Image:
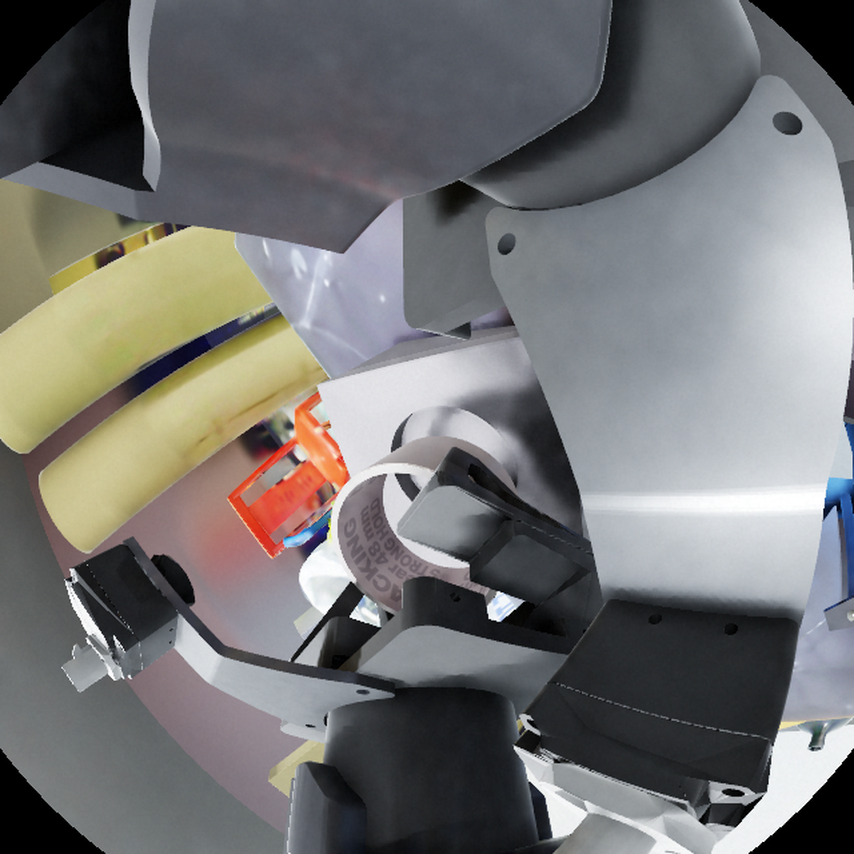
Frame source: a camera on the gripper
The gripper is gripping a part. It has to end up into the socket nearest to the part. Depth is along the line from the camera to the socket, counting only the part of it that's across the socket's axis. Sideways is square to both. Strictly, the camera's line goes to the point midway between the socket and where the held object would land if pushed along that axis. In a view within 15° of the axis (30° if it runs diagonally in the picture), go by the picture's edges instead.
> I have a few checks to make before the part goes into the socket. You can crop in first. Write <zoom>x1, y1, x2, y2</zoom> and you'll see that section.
<zoom>380, 310, 690, 620</zoom>
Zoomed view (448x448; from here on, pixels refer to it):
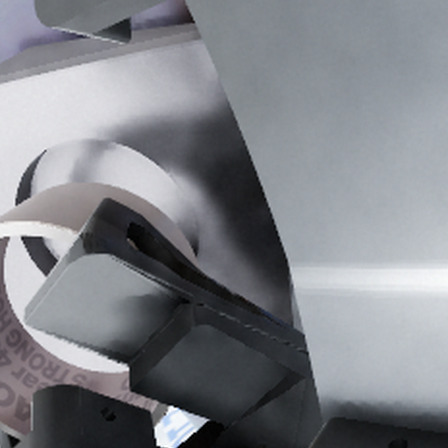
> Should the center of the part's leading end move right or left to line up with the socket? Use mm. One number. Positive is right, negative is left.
-11.3
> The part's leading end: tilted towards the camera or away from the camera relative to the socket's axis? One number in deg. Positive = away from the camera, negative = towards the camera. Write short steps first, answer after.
Leading end at [93, 288]
30 mm back along its center line: [64, 325]
If it were straight, that would be at [57, 336]
The difference has a component of 11.6 px towards the camera
At about 1.94 px/mm, that's 11.6 / 1.94 = 6.0 mm
Its rear end leans asin(6.0 / 30) = 12° that way, so its leading end points away from the camera
Answer: 12
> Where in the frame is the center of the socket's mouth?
[101, 232]
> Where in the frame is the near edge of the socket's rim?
[152, 161]
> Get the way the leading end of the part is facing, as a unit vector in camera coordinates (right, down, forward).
[0.36, -0.21, 0.91]
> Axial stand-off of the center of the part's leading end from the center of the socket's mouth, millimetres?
31.1 mm
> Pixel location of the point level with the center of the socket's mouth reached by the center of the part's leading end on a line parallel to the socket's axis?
[122, 248]
